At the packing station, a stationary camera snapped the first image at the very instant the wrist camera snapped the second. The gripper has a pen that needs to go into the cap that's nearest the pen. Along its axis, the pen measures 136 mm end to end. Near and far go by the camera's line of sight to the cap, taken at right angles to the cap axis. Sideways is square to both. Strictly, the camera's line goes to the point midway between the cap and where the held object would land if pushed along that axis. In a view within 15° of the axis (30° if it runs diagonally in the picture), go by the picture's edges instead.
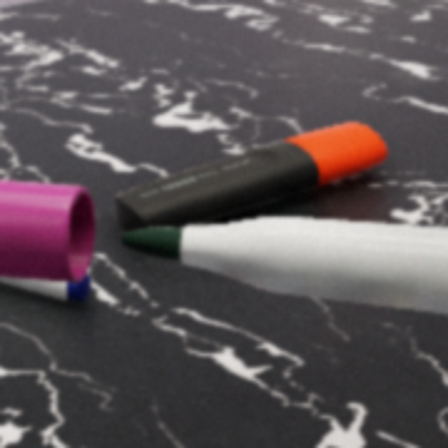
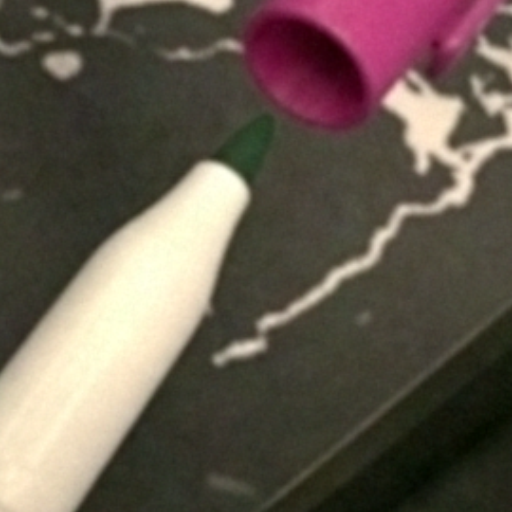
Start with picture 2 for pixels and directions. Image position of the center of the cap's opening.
(306, 71)
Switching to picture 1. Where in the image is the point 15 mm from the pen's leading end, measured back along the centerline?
(260, 252)
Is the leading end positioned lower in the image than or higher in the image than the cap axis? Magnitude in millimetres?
0.1 mm lower
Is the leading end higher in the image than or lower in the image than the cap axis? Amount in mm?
0.1 mm lower
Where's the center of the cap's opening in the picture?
(81, 234)
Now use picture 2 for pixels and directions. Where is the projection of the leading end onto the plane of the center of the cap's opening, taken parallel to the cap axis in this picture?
(306, 73)
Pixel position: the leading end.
(272, 114)
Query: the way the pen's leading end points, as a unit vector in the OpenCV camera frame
[0.43, -0.67, 0.60]
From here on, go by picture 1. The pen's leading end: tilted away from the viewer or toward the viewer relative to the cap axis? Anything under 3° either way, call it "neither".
toward
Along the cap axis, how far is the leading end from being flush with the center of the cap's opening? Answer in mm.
4.6 mm
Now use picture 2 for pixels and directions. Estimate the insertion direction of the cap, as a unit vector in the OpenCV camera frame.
[0.47, -0.61, 0.64]
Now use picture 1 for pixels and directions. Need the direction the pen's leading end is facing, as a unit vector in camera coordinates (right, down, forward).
[-0.95, -0.05, 0.31]
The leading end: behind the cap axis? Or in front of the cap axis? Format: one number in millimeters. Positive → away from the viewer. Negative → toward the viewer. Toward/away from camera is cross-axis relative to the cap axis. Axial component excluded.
0.1
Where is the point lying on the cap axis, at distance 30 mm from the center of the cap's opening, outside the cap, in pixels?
(364, 258)
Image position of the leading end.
(121, 238)
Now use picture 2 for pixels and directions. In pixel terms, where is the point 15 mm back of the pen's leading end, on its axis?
(158, 271)
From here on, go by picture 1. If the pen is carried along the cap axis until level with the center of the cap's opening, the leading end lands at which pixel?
(81, 235)
